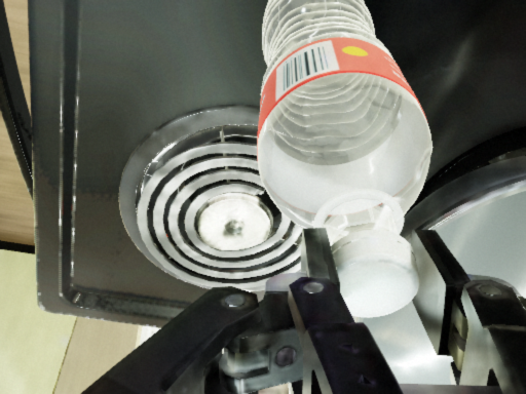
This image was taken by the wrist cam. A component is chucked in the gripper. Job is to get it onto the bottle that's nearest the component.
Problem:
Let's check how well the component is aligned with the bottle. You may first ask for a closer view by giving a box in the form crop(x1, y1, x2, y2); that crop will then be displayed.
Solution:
crop(300, 180, 460, 340)
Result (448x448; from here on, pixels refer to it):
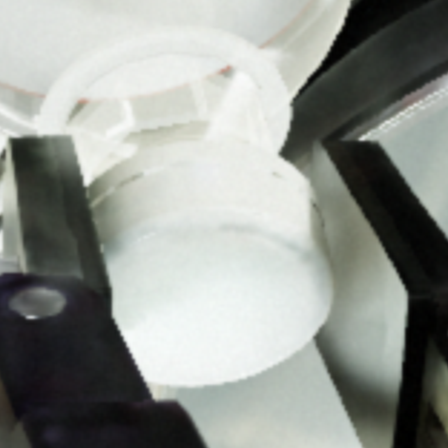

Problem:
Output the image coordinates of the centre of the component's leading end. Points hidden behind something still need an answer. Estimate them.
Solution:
(189,230)

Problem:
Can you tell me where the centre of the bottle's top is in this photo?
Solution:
(175,187)

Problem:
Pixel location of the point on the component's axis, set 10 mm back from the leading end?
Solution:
(203,299)

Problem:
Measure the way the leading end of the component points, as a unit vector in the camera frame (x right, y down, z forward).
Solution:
[0.01, -0.63, 0.77]

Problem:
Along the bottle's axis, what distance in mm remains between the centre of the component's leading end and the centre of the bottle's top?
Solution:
1 mm

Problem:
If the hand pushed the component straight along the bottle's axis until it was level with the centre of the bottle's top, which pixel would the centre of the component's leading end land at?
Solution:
(187,221)

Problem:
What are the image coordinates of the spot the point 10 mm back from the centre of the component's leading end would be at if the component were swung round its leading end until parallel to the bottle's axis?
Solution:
(206,298)

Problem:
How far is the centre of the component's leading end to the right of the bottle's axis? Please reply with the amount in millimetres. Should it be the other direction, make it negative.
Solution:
0

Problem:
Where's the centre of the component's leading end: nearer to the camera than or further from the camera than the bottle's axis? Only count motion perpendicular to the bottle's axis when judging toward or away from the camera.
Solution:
Further

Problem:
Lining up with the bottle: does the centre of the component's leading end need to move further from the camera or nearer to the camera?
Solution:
Nearer

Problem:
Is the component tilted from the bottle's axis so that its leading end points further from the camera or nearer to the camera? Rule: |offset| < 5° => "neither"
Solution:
neither
